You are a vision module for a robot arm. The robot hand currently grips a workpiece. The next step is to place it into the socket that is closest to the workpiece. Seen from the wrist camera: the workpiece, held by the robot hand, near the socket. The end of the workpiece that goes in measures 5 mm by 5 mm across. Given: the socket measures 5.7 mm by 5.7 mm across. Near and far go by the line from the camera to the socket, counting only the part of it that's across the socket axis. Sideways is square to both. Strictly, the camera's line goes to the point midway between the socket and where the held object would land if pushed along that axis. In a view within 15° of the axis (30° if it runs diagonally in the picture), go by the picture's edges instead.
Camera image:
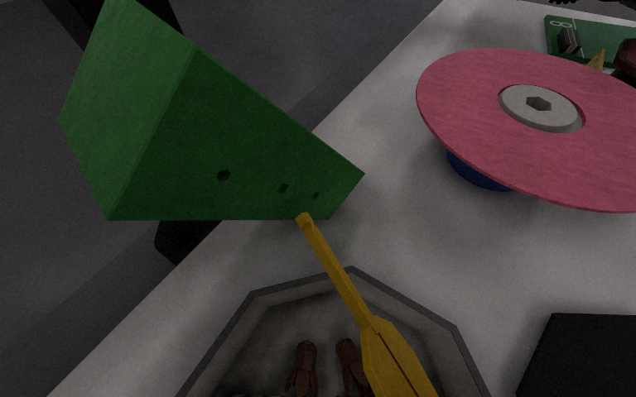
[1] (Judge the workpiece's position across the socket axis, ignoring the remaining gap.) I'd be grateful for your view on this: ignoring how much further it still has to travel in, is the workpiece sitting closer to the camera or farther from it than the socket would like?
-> closer
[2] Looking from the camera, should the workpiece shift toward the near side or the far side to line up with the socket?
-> Far side
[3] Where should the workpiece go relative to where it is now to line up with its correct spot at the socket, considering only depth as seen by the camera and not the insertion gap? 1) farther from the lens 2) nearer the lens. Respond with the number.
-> 1
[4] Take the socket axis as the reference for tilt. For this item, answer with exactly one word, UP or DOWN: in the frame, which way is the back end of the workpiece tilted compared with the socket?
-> DOWN
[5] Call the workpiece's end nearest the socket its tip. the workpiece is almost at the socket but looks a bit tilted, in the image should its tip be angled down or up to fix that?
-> its tip should be angled down.
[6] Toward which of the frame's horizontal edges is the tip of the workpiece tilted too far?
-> Toward the top edge
